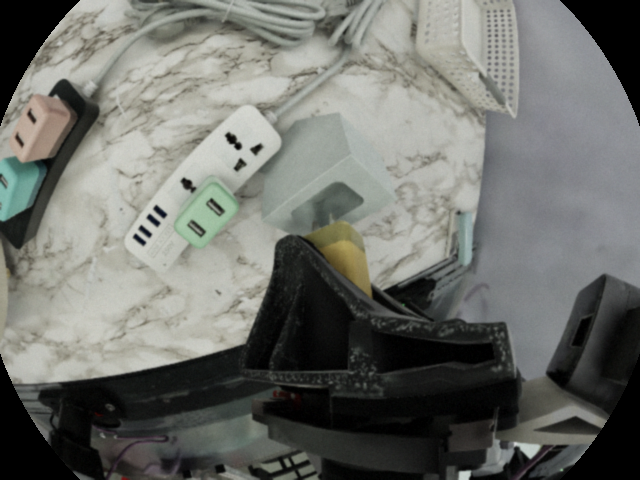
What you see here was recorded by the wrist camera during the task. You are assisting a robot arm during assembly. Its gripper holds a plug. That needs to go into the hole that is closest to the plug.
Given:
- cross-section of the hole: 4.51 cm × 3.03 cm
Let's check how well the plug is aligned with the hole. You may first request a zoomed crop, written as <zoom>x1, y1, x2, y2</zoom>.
<zoom>250, 150, 390, 290</zoom>
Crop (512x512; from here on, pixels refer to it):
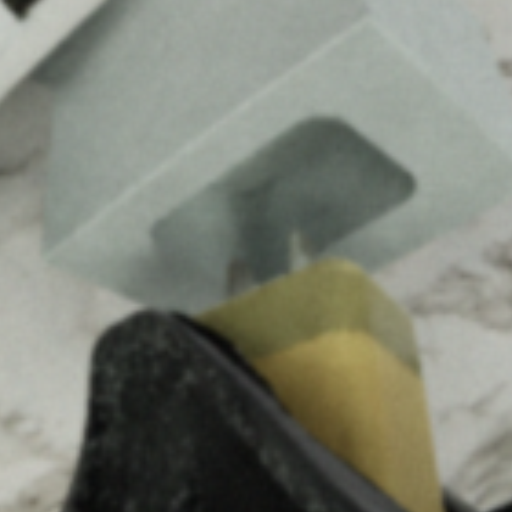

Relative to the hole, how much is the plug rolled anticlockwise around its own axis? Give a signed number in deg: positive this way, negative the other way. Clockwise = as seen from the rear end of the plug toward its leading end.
-8

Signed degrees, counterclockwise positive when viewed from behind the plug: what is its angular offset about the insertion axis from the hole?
-8

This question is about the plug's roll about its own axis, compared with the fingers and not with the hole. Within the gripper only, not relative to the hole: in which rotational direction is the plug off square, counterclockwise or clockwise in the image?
Clockwise

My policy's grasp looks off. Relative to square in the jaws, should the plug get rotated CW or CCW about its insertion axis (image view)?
CCW

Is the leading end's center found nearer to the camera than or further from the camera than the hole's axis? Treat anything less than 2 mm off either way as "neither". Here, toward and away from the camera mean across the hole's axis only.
neither

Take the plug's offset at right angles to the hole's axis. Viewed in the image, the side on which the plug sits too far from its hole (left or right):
Left

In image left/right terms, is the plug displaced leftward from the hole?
Yes

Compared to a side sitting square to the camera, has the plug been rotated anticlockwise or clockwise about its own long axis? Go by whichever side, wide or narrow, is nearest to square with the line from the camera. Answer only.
anticlockwise
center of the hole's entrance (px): [280, 211]
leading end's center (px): [268, 247]
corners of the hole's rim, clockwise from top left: [135, 236], [323, 104], [429, 188], [248, 293]
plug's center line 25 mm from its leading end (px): [278, 373]
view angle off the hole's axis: 52 deg
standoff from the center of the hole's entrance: 8.3 mm
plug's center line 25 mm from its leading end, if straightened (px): [282, 374]
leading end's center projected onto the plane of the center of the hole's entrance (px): [264, 210]
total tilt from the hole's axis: 2 deg
